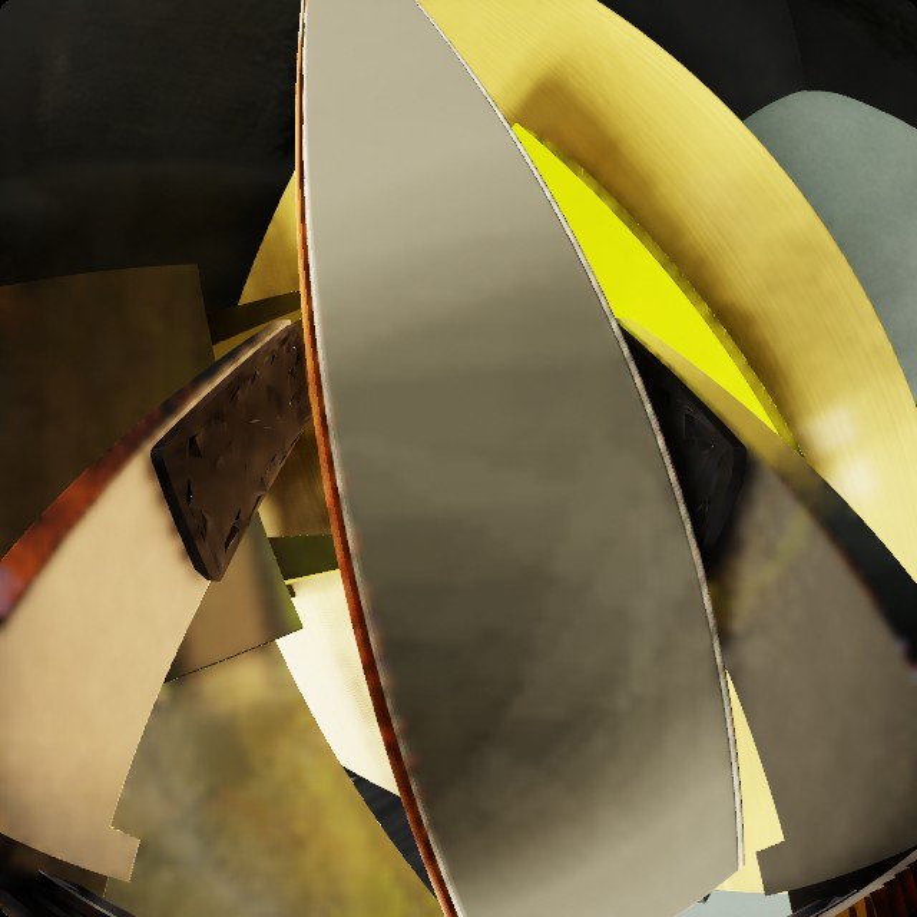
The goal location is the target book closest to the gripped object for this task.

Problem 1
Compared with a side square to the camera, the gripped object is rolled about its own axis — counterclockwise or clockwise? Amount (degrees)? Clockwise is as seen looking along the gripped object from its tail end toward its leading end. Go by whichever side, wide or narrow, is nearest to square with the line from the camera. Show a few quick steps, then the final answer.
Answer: Across its leading end, its midline runs from (382, 164) to (529, 745)
Square to the camera, that would run from (406, 75) to (471, 680)
So it's rolled about 27° counterclockwise
Answer: 27 degrees counterclockwise
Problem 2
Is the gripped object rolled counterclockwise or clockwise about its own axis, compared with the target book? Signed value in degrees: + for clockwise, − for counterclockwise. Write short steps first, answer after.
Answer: Across its leading end, its midline runs from (382, 164) to (529, 745)
Matched to the target book, that would run from (379, 185) to (547, 755)
So it's rolled about 6° clockwise
Answer: 6
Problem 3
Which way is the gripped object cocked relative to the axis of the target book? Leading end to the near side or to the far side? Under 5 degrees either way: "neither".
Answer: Near side
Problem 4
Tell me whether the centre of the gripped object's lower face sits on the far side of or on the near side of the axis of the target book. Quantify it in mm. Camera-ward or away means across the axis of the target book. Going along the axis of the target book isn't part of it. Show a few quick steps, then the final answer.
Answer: Leading end at (436, 378), target book at (540, 421)
Gap along the axis ≈ 67.5 mm
Pushed straight on, it lands at (550, 368)
Its miss has a component of 19.0 px to the near side
Scale that way ≈ 1.83 px/mm
Offset = 19.0 / 1.83 = 10.4 mm
Answer: 10.4 mm to the near side
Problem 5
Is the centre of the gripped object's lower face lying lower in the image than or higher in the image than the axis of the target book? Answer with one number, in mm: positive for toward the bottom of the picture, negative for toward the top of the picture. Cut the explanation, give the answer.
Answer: -22.5
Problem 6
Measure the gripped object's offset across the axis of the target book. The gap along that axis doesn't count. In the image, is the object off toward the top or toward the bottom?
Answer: Top
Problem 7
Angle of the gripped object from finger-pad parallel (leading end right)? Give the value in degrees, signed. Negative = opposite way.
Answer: 70
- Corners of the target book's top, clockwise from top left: (515, 121), (847, 580), (540, 679), (362, 343)
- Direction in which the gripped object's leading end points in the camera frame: [0.94, -0.16, 0.30]
